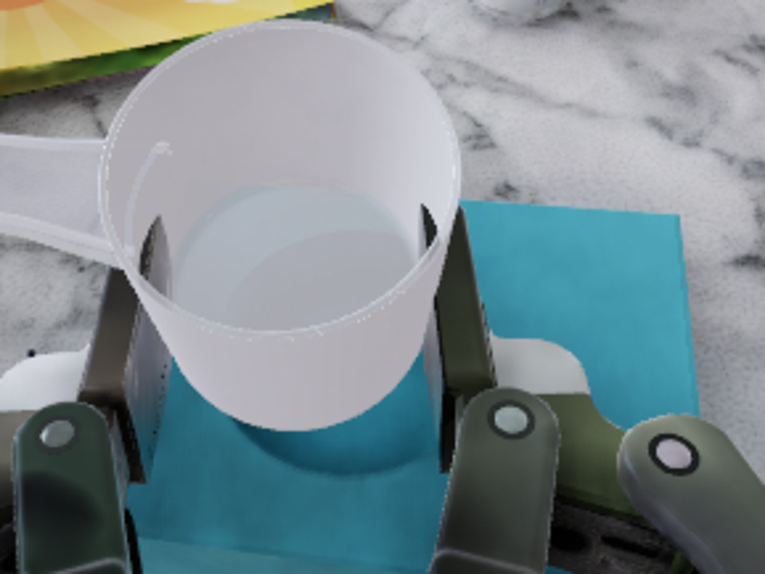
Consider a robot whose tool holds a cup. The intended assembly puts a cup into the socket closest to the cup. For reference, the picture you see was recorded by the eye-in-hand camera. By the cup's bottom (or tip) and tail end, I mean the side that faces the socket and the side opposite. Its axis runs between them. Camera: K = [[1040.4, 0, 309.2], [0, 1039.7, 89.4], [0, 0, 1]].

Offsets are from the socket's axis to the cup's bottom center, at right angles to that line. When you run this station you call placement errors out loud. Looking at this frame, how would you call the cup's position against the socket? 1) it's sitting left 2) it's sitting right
1
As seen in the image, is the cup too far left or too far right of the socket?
Too far left
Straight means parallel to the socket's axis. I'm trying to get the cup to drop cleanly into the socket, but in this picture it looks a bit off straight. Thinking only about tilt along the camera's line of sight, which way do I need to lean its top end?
Away from the camera
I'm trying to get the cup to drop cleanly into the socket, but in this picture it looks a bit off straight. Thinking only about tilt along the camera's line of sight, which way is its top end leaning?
Toward the camera
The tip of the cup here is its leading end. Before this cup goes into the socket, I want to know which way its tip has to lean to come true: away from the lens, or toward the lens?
Toward the lens
